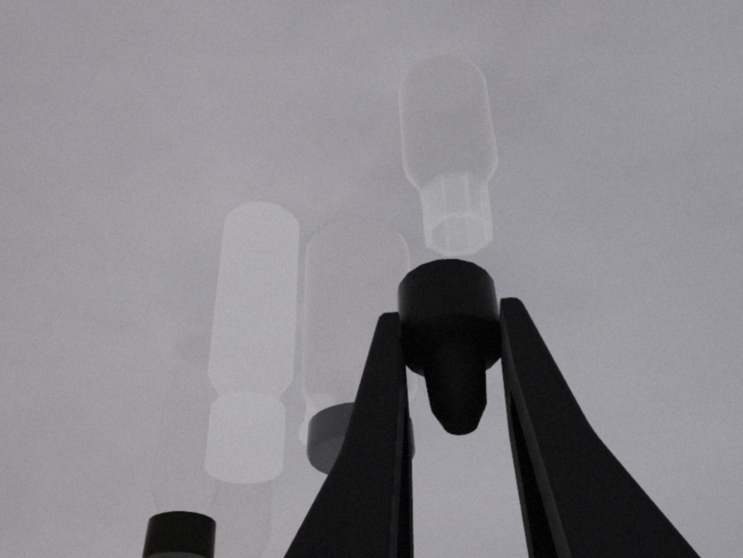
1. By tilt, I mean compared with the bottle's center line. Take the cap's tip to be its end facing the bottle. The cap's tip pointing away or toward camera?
away
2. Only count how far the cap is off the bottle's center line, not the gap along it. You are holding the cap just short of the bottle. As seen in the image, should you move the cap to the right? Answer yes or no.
Yes
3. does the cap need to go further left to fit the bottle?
no
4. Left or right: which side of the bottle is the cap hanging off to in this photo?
left
